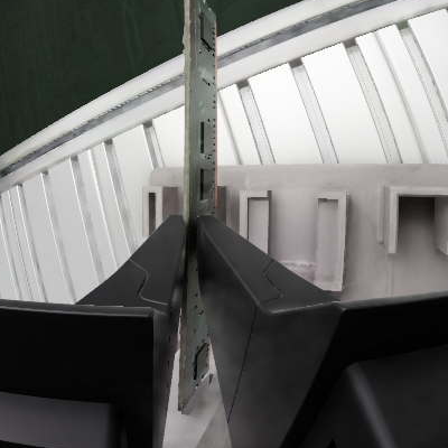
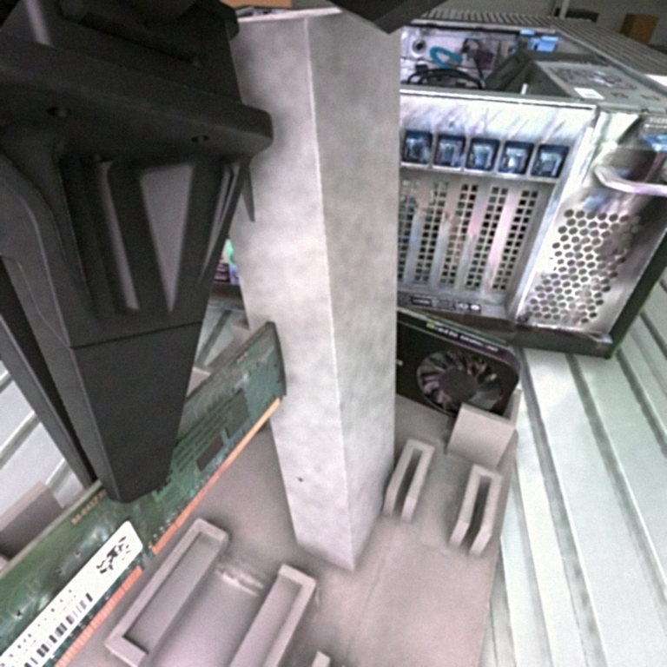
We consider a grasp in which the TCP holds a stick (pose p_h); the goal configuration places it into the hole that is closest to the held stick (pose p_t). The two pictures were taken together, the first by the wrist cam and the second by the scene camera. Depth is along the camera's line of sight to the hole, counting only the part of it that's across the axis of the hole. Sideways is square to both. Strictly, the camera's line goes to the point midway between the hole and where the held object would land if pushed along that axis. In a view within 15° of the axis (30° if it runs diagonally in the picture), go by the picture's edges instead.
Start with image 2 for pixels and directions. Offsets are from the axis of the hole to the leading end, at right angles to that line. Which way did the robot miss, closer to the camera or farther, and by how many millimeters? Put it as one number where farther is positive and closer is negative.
-2 mm
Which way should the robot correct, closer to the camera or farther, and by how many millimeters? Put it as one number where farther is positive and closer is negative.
+2 mm
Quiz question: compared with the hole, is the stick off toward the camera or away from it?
Toward it
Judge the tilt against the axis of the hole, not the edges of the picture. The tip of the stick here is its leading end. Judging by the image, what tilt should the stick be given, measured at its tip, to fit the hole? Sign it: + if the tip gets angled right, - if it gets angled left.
-2°
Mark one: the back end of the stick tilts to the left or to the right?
left
